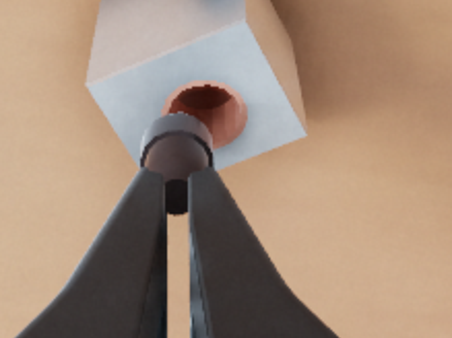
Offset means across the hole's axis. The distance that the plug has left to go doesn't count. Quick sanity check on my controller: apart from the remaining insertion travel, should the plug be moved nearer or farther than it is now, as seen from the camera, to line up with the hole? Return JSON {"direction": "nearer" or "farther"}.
{"direction": "nearer"}
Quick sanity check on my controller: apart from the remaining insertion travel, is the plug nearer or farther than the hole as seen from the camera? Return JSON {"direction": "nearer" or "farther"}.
{"direction": "farther"}
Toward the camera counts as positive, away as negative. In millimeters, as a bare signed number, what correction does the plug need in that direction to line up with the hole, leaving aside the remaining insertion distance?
0.8
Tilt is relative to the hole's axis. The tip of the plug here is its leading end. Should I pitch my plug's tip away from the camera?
No.
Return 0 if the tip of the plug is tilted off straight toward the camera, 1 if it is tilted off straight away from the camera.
1
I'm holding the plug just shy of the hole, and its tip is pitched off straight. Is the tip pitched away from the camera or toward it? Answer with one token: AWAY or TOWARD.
AWAY
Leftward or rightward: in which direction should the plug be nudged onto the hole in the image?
Rightward
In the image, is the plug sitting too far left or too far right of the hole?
Left
